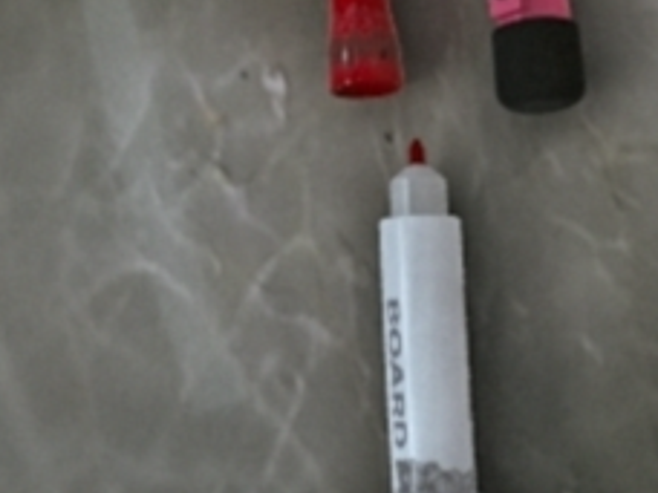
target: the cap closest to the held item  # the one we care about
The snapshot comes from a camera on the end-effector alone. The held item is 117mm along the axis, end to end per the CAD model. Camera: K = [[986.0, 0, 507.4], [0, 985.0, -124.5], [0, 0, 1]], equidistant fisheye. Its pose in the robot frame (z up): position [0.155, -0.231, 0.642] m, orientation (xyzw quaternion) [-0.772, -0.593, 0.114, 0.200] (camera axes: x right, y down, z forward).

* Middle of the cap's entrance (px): (367, 90)
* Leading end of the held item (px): (416, 137)
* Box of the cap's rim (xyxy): [333, 81, 400, 99]
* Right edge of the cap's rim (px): (401, 87)
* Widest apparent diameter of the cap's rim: 68 px
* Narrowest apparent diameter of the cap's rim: 17 px
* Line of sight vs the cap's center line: 76 degrees
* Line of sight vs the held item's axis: 78 degrees
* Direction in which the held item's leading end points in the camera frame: [-0.07, -0.89, 0.45]
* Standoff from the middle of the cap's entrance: 10.0 mm
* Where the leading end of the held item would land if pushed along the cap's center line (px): (410, 84)
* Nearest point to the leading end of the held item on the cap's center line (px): (372, 143)
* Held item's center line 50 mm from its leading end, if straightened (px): (451, 415)
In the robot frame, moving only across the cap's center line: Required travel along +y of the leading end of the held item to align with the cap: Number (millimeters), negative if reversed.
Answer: -7.9
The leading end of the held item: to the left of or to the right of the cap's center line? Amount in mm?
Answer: Right, 8.0 mm
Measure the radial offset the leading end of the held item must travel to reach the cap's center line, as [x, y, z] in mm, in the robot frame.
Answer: [-1.1, -7.9, -1.7]
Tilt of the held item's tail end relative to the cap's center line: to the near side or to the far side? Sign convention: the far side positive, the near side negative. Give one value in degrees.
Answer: -1
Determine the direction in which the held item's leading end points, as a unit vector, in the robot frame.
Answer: [-0.98, 0.21, -0.01]
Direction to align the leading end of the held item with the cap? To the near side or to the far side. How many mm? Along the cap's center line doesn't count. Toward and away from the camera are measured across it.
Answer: Far side, 1.9 mm
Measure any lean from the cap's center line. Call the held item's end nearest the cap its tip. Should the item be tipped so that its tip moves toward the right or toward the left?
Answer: Its tip should move toward the left.
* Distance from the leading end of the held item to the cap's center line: 8.2 mm
